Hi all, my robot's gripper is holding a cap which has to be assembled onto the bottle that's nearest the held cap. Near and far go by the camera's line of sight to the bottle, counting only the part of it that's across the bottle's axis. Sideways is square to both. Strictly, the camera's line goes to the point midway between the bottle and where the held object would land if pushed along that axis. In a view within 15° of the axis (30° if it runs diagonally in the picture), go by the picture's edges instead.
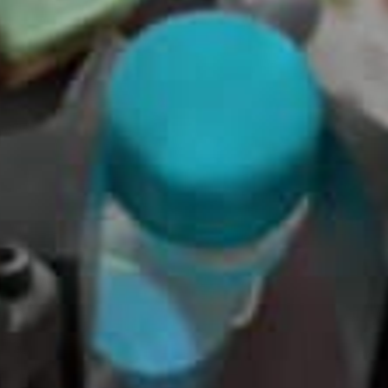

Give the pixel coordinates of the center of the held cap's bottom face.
(207, 153)
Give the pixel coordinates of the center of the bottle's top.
(245, 171)
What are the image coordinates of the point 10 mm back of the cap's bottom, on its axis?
(212, 120)
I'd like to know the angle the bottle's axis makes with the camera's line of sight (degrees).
35
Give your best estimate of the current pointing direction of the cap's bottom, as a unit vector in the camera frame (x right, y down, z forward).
[-0.02, 0.52, 0.85]
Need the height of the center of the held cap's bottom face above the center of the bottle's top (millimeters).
8.3
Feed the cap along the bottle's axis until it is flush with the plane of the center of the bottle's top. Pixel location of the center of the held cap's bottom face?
(191, 177)
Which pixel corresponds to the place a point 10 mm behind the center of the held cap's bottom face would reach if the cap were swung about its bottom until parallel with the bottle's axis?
(230, 121)
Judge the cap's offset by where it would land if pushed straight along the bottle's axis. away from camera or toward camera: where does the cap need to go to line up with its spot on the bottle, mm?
away from camera, 7.1 mm
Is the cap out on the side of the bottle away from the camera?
No
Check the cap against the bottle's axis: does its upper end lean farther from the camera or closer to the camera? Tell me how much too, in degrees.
8 degrees closer
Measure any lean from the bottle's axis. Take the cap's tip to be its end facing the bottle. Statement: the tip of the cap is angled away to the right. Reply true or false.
true
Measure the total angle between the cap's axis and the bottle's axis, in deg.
15
